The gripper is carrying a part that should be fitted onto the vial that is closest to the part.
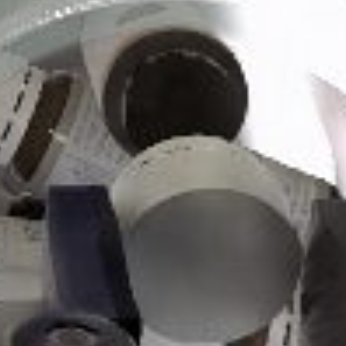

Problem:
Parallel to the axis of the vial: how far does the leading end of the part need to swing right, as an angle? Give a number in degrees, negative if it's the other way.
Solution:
0.7

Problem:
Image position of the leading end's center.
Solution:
(192, 210)

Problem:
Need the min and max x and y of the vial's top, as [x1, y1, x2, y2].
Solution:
[125, 57, 240, 168]

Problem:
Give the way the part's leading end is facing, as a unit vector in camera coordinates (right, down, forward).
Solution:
[0.06, -0.40, 0.92]

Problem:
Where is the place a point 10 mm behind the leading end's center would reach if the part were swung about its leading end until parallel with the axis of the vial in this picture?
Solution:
(203, 236)

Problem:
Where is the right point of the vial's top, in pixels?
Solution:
(241, 114)

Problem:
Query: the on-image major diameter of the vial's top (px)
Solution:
118

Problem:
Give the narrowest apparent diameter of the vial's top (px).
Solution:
111

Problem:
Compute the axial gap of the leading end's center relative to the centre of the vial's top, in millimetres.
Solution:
50.4

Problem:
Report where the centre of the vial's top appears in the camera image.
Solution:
(182, 113)

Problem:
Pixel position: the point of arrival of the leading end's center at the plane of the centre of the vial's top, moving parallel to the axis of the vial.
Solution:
(148, 114)

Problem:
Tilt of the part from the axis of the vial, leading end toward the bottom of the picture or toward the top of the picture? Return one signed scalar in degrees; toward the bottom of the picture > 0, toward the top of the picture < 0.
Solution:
-12.4

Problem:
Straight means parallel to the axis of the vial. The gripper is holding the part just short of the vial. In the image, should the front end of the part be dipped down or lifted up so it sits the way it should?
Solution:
down

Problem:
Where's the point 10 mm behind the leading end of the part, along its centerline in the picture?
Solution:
(203, 253)
